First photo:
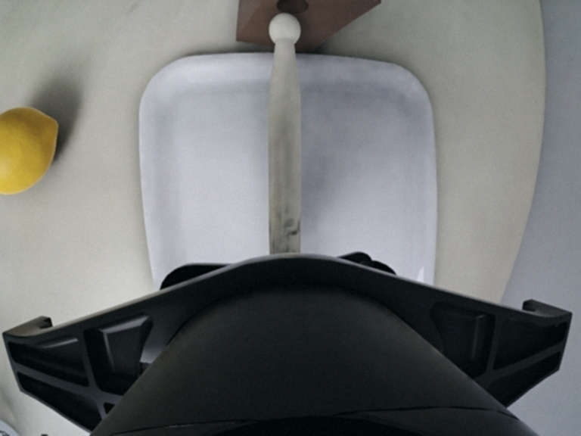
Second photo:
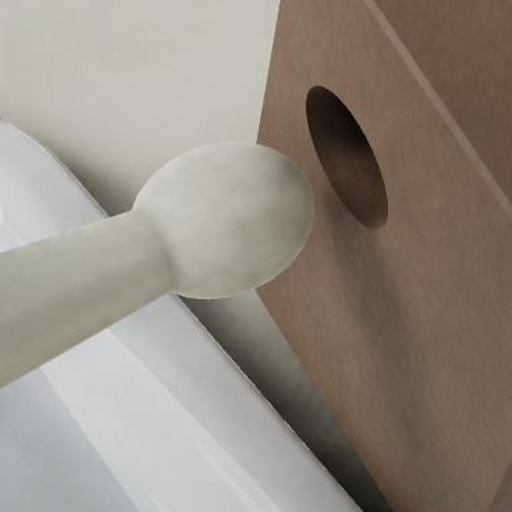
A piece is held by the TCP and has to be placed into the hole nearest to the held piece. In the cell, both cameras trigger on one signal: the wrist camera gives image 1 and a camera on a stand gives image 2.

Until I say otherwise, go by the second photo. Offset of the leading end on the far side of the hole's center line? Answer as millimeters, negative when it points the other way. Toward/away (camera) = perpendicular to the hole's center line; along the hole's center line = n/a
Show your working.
The second photo: leading end at (305, 183), hole at (346, 158)
The first photo: leading end at (284, 14), hole at (292, 5)
Let g be the gap along the axis, d the offset away from the second photo's camera, and s the offset downward in the second photo
s ≈ 0.7 mm
In the second photo it looks 4.7 mm out along the axis: 0.94 g + 0.34 d = 4.7
In the first photo it looks -3.7 mm across the axis (right is positive): -0.77 d + 0.64 s = -3.7
Solving: g = 3.1 mm, d = 5.4 mm
Answer: 5.4
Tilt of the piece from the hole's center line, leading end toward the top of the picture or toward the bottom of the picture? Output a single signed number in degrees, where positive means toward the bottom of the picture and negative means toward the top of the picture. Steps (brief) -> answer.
Leading end at (305, 183)
20 mm back along its center line: (123, 263)
If it were straight, that would be at (122, 262)
The difference has a component of 1.5 px toward the bottom of the picture
At about 10.3 px/mm, that's 1.5 / 10.3 = 0.1 mm
Its tail end leans asin(0.1 / 20) = 0° that way
Answer: 0
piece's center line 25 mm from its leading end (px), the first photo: (284, 57)
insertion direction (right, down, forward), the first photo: [0.01, -0.99, -0.12]
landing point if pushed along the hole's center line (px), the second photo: (332, 171)
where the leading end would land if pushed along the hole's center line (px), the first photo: (284, 10)
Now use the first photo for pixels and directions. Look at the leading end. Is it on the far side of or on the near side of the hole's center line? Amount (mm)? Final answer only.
4.1 mm to the far side
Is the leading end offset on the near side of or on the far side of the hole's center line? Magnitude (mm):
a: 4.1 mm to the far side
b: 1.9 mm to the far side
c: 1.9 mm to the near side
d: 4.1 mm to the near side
a
